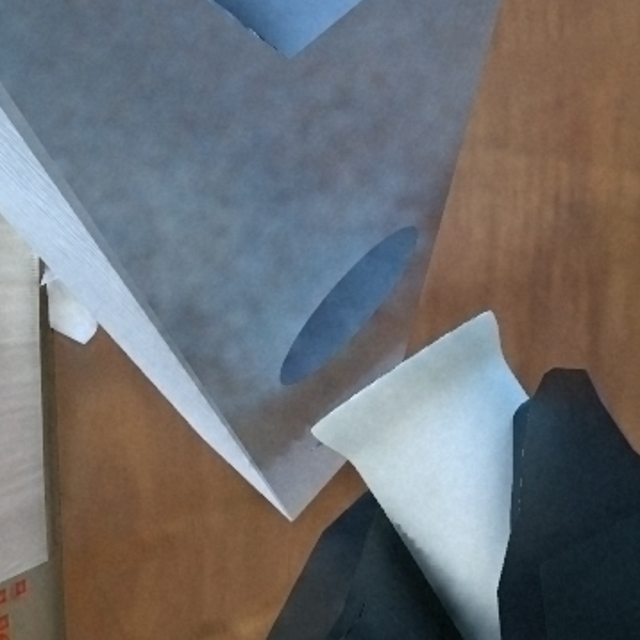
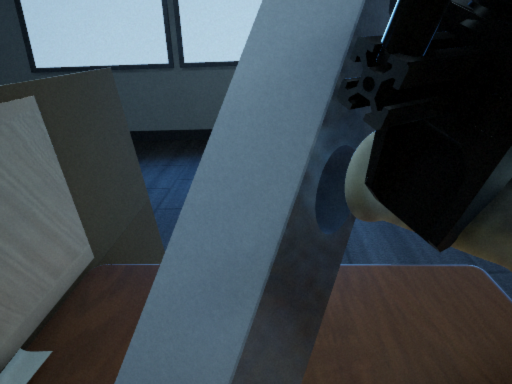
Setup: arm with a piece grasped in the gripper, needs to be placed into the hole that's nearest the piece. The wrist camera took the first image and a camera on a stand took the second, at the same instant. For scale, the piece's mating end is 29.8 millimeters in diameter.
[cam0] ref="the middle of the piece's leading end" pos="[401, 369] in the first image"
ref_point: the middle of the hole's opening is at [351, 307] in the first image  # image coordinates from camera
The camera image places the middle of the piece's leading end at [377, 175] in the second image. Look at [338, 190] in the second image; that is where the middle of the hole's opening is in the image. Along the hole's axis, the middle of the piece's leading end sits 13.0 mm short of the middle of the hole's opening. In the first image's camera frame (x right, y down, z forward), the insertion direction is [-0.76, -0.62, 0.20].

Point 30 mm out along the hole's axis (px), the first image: [506, 437]
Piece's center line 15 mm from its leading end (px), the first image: [462, 461]
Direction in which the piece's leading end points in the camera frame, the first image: [-0.55, -0.82, 0.14]
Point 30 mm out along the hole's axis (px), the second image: [430, 211]
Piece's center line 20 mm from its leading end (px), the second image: [436, 192]
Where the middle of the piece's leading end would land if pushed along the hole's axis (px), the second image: [340, 168]
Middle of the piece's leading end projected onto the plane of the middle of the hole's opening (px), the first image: [332, 311]
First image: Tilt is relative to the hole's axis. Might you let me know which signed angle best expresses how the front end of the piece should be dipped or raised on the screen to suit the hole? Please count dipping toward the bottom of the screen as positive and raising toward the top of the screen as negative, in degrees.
+16°
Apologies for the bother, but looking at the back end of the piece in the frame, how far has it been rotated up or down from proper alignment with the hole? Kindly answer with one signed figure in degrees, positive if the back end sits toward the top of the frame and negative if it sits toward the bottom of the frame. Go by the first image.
-16°
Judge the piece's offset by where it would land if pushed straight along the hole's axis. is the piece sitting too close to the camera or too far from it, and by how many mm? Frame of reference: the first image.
too close to the camera, 7.3 mm
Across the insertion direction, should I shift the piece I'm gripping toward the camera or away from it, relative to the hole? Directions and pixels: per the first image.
I should shift it away from the camera.
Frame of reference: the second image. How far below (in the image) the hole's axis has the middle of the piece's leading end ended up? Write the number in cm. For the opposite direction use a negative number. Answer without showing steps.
-0.72
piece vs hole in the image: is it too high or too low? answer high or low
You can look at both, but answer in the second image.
high
